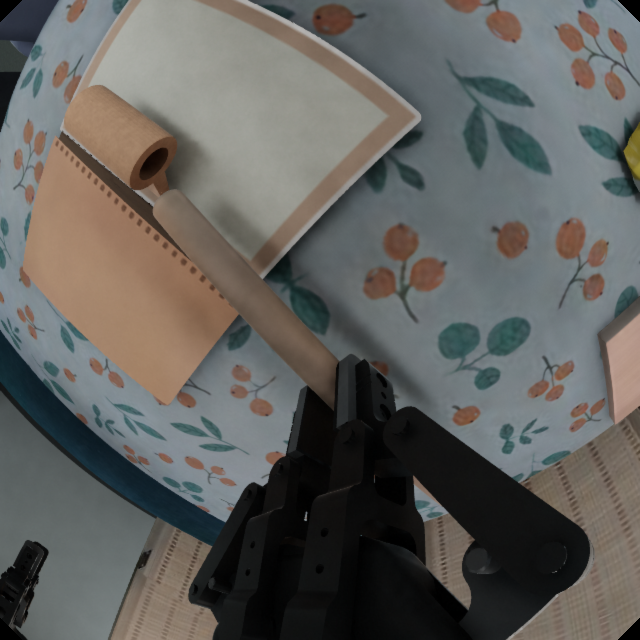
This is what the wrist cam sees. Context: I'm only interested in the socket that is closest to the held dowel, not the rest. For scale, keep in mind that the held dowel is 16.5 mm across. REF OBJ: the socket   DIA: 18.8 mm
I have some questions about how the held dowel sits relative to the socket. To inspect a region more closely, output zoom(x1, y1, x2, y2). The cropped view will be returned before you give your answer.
zoom(40, 80, 280, 320)
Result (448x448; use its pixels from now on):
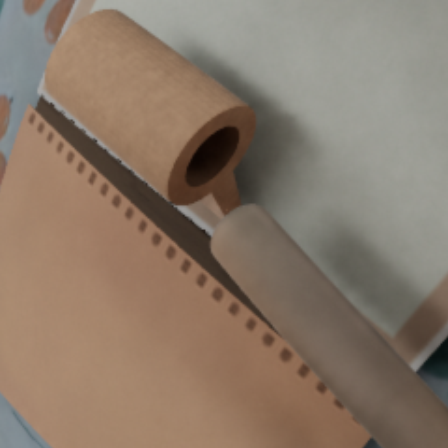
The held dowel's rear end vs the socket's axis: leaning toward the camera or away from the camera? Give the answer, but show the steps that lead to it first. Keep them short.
If it were straight, the held dowel would be seen about 67° from end-on
It's seen about 59° from end-on
Its rear end leans 67 - 59 = 8° toward the camera, so its leading end points away from the camera
Answer: Toward
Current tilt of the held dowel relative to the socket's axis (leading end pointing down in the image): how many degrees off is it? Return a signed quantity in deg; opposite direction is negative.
-7
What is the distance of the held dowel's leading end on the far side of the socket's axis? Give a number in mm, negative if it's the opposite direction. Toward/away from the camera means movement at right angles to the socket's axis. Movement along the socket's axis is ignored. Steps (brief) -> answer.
Leading end at [230, 222], socket at [212, 156]
Gap along the axis ≈ 18.6 mm
Pushed straight in, it lands at [182, 181]
Its miss has a component of 8.0 px toward the camera
Scale that way ≈ 1.76 px/mm
Offset = 8.0 / 1.76 = 4.5 mm
Answer: -4.5
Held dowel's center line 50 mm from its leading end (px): [361, 369]
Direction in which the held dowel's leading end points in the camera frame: [-0.68, -0.73, -0.10]
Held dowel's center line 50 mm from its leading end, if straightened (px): [383, 350]
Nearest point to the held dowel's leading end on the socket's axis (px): [261, 196]
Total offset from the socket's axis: 10.5 mm
